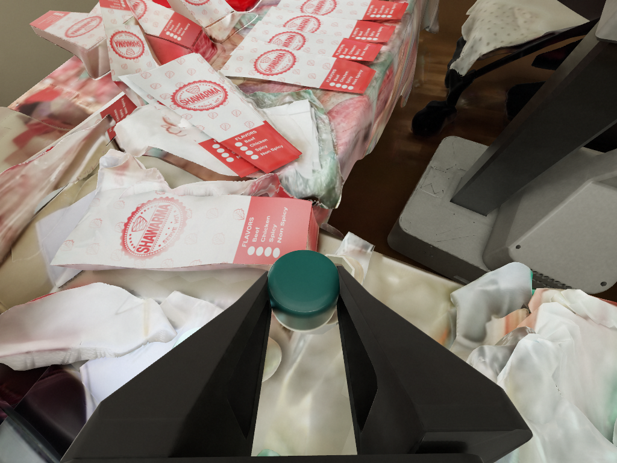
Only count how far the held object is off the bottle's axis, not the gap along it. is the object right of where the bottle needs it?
no
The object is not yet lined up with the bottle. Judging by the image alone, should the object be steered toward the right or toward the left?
Toward the right
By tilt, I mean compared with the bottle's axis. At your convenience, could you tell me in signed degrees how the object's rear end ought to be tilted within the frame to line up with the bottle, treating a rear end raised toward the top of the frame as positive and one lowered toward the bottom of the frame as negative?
-21°
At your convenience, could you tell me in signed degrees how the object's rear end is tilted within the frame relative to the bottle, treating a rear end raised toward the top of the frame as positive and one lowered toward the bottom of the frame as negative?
+21°
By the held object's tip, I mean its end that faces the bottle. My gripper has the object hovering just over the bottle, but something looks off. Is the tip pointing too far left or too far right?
Too far left.
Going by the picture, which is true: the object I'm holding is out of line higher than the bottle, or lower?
lower
